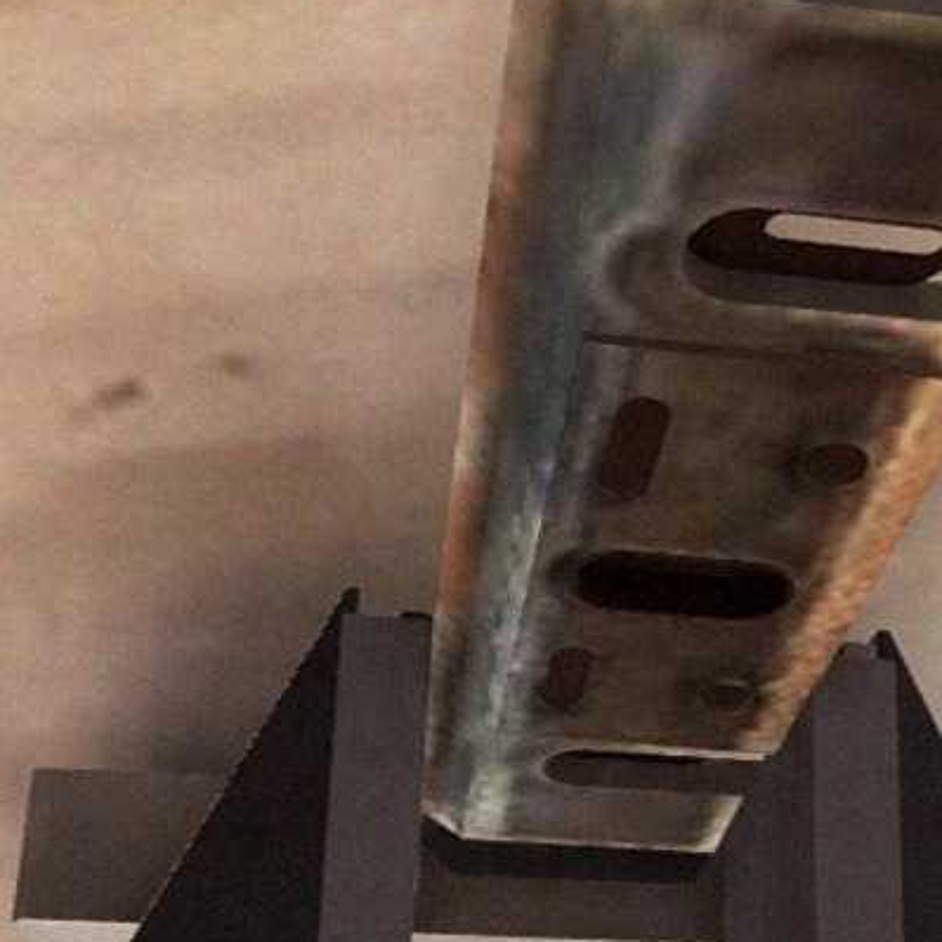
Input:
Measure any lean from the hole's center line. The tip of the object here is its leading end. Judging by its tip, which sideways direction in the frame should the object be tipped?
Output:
Right
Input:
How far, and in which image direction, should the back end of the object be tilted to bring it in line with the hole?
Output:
2° to the left
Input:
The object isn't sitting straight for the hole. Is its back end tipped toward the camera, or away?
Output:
Away
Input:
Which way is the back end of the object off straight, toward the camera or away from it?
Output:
Away from the camera, by 3°.
